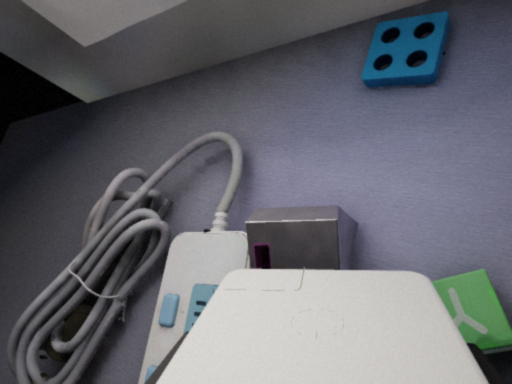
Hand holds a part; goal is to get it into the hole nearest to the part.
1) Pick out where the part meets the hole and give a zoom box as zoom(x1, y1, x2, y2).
zoom(220, 220, 380, 380)
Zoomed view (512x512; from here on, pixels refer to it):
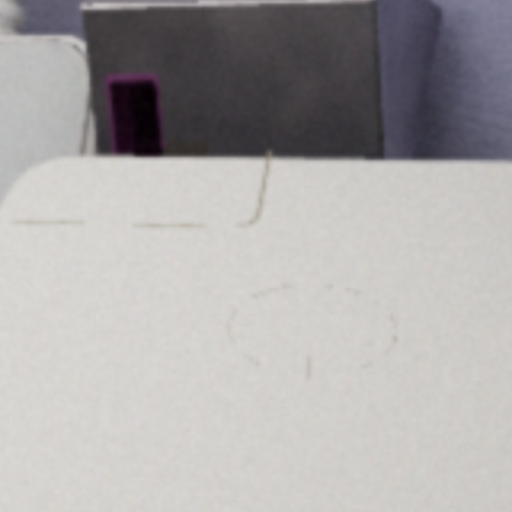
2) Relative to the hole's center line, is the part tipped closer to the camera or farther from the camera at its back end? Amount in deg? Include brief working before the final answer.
If it were straight, the part would be seen about 27° from end-on
It's seen about 27° from end-on
Its back end leans 27 - 27 = 0°
Final answer: 0 degrees
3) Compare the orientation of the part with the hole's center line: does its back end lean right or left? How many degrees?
0 degrees
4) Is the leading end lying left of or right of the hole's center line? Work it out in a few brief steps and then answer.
Leading end at (191, 189), hole at (136, 127)
Gap along the axis ≈ 20.1 mm
Pushed straight in, it lands at (211, 129)
Its miss has a component of 69.8 px right
Scale that way ≈ 6.6 px/mm
Offset = 69.8 / 6.6 = 10.6 mm
Final answer: Right
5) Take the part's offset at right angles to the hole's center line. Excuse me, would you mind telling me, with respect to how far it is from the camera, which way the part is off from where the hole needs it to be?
Too near the camera
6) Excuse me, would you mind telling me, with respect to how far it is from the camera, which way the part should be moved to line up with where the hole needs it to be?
Farther from the camera
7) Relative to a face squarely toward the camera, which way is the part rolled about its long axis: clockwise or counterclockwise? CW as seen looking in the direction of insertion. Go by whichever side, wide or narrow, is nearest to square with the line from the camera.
Counterclockwise
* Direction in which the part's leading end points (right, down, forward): [0.20, -0.21, 0.96]
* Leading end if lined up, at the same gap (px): (108, 185)
